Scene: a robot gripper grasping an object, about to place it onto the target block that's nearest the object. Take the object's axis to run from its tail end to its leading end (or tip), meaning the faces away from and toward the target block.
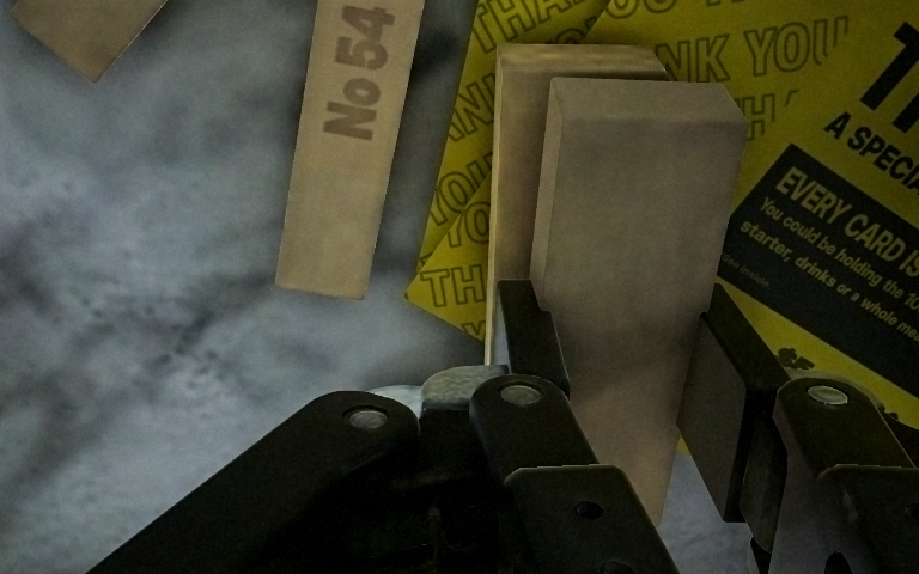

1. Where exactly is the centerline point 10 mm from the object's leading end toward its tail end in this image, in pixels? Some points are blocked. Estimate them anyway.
[613, 332]
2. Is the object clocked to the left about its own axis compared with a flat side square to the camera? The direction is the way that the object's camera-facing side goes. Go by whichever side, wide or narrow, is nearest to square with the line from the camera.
no
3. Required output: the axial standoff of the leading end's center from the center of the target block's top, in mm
5.9 mm
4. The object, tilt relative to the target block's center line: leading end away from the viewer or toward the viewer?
toward
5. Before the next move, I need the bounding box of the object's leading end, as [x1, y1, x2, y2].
[507, 75, 723, 469]
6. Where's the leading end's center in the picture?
[603, 297]
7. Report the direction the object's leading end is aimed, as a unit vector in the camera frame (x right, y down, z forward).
[-0.04, -0.54, 0.84]
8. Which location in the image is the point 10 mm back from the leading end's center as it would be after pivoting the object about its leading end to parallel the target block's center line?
[613, 328]
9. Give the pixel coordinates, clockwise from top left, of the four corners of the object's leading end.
[550, 75], [723, 81], [644, 469], [507, 468]
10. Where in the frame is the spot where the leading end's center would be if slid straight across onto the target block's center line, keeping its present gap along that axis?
[572, 305]
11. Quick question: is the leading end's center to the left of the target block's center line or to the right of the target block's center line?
right
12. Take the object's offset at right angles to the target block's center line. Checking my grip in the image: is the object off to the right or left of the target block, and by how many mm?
Right, 5.1 mm
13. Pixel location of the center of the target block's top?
[568, 288]
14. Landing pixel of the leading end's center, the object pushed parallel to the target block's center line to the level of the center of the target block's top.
[597, 280]
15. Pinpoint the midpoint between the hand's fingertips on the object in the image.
[601, 336]
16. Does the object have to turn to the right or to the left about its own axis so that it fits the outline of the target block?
left
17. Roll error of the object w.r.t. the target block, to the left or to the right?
right
